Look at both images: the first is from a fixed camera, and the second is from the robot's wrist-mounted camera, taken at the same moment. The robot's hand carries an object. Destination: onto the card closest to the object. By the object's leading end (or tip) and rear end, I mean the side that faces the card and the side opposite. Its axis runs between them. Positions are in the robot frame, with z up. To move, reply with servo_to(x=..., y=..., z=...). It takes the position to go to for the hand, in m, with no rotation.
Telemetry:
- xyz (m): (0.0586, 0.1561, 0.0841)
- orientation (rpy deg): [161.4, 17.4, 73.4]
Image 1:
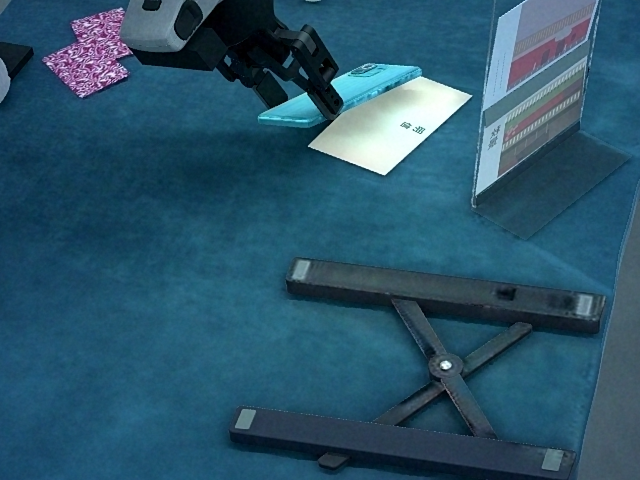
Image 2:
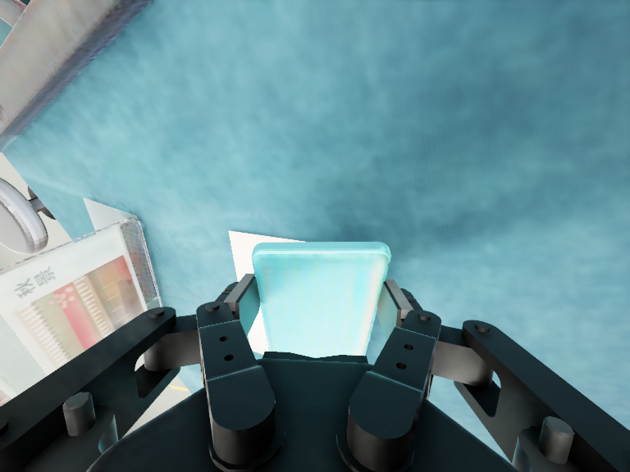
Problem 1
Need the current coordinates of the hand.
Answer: (0.0586, 0.1561, 0.0841)

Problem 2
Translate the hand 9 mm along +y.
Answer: servo_to(x=0.0586, y=0.1651, z=0.0841)

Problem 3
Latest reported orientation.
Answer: [161.4, 17.4, 73.4]
